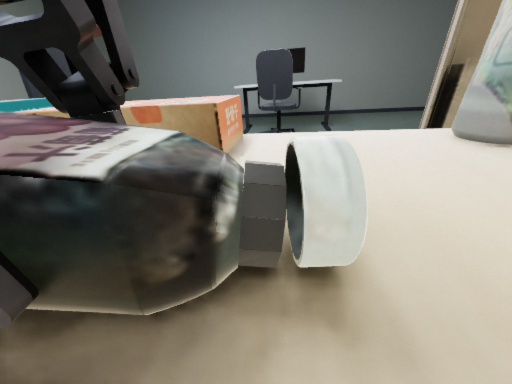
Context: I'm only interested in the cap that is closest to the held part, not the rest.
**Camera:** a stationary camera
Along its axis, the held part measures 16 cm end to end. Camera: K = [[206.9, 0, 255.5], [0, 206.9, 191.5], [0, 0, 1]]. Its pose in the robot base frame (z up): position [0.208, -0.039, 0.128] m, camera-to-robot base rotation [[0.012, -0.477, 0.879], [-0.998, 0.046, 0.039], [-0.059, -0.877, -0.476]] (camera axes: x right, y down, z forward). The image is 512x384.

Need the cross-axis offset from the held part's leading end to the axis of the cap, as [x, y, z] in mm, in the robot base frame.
[-1.0, 0.0, 5.9]
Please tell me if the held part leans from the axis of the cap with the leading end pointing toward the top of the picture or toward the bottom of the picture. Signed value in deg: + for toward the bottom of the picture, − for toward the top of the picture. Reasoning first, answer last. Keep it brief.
Leading end at (276, 214)
50 mm back along its center line: (134, 203)
If it were straight, that would be at (141, 219)
The difference has a component of 16.5 px toward the top of the picture
At about 2.78 px/mm, that's 16.5 / 2.78 = 5.9 mm
Its tail end leans asin(5.9 / 50) = 7° that way, so its leading end points toward the bottom of the picture
Answer: 7
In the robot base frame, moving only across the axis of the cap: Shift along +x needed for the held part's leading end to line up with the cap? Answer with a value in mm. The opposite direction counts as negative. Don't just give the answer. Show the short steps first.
Move toward the bottom of the picture ≈ -4.4 mm, along [-0.55, 0.00, -0.84]
Move to the far side ≈ -4.0 mm, along [0.84, 0.00, -0.55]
x: -4.4 × -0.55 + -4.0 × 0.84 = -0.9 mm
Answer: -0.9
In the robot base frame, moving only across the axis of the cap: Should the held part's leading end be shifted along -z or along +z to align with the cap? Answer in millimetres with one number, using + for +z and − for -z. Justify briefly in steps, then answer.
Move toward the bottom of the picture ≈ -4.4 mm, along [-0.55, 0.00, -0.84]
Move to the far side ≈ -4.0 mm, along [0.84, 0.00, -0.55]
z: -4.4 × -0.84 + -4.0 × -0.55 = 5.9 mm
Answer: 5.9
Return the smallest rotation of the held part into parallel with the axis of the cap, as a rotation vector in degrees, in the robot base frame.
[-9, 0, -1]
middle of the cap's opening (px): (292, 201)
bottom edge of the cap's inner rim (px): (295, 258)
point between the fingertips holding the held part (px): (79, 225)
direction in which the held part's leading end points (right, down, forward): [1.00, 0.08, 0.05]
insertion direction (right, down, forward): [1.00, -0.05, -0.04]
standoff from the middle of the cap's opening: 5.5 mm
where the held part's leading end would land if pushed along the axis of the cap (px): (291, 213)
